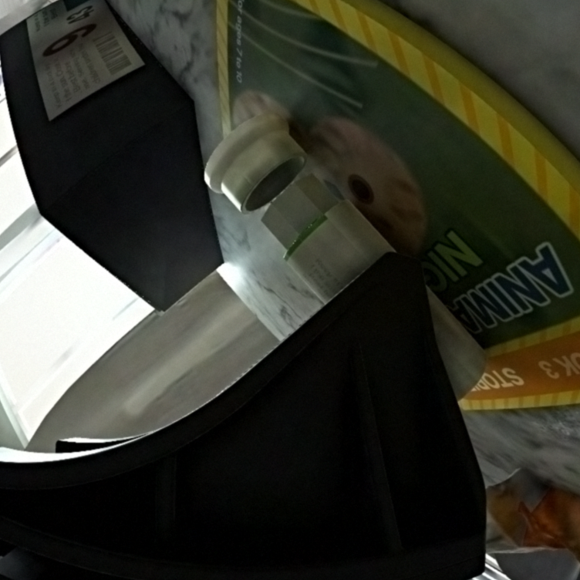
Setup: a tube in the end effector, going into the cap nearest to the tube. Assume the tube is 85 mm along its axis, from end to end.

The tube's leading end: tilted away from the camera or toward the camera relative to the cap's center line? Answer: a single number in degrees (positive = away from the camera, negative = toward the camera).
1
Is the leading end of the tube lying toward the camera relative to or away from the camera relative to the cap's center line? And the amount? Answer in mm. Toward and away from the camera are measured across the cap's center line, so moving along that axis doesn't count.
away, 1.7 mm
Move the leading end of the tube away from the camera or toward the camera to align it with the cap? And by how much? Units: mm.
toward, 1.7 mm
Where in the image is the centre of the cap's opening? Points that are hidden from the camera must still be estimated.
(275, 184)
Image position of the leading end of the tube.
(288, 198)
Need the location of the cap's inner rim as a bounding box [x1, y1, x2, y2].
[245, 156, 303, 210]
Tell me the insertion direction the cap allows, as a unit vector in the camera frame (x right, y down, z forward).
[-0.68, -0.73, -0.06]
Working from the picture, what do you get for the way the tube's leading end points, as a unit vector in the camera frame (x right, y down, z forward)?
[-0.67, -0.74, -0.05]
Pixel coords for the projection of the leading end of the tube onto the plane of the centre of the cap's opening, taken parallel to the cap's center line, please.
(276, 185)
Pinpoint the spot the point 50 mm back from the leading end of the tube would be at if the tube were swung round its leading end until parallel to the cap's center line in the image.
(390, 309)
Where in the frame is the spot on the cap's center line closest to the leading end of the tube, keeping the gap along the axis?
(287, 198)
